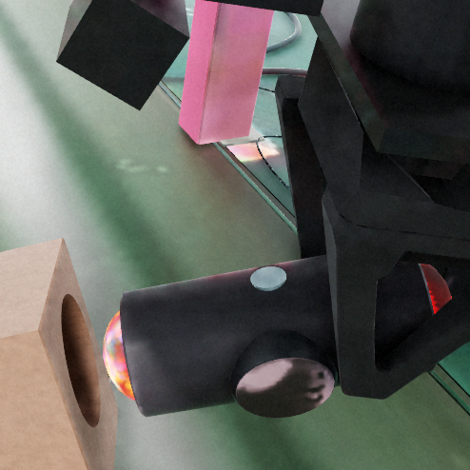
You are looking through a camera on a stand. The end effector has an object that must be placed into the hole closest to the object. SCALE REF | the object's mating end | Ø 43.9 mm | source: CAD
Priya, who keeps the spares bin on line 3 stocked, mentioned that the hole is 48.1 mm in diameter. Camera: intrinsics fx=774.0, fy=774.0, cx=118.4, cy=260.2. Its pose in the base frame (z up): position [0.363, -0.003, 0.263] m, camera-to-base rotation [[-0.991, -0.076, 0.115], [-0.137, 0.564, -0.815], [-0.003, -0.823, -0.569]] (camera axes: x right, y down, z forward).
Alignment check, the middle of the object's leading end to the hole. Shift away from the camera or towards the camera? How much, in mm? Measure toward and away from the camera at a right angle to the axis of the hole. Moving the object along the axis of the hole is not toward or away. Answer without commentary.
Away, 2.4 mm

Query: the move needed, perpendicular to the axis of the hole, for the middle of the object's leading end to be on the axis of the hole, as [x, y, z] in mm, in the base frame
[0.3, -2.7, -0.4]

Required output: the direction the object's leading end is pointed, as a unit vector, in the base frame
[0.96, 0.12, -0.23]

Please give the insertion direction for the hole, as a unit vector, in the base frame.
[0.96, 0.14, -0.26]

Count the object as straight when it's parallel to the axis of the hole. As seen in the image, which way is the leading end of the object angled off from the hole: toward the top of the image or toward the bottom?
top

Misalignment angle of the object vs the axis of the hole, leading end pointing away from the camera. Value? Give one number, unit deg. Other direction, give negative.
0.2

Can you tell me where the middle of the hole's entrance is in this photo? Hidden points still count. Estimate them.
(81, 359)

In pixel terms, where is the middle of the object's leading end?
(105, 359)

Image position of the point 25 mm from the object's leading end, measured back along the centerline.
(175, 347)

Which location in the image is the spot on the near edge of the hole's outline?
(66, 362)

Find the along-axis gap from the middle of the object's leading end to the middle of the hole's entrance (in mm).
8.8 mm

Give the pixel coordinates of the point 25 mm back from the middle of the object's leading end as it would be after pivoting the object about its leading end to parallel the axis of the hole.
(174, 344)

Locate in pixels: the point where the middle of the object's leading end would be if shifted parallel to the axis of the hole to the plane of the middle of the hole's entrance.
(81, 364)
